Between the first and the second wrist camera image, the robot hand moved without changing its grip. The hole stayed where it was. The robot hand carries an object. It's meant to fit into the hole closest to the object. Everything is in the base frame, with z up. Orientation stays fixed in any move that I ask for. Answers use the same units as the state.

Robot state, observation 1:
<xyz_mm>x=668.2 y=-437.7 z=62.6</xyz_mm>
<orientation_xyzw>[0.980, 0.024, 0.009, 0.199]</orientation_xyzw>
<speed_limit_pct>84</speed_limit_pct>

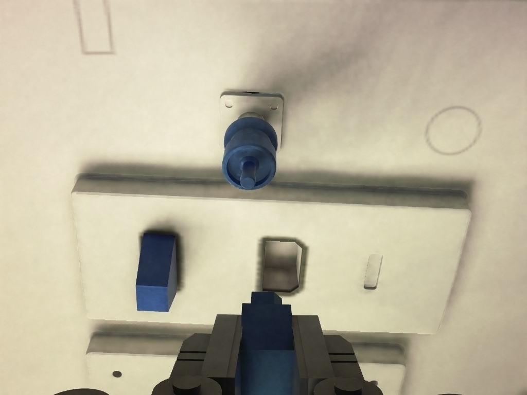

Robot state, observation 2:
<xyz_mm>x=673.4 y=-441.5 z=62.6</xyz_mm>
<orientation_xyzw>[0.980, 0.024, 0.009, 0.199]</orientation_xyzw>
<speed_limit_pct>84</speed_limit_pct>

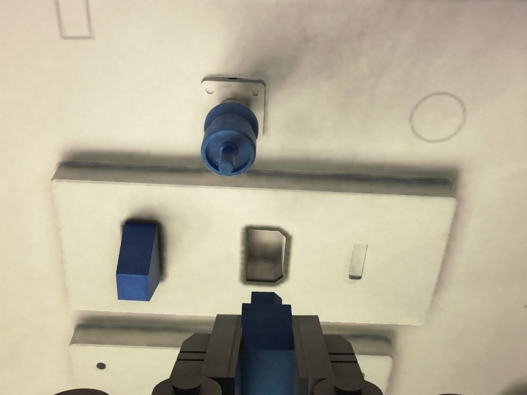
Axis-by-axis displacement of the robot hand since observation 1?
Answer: x=5.2 y=-3.8 z=0.0
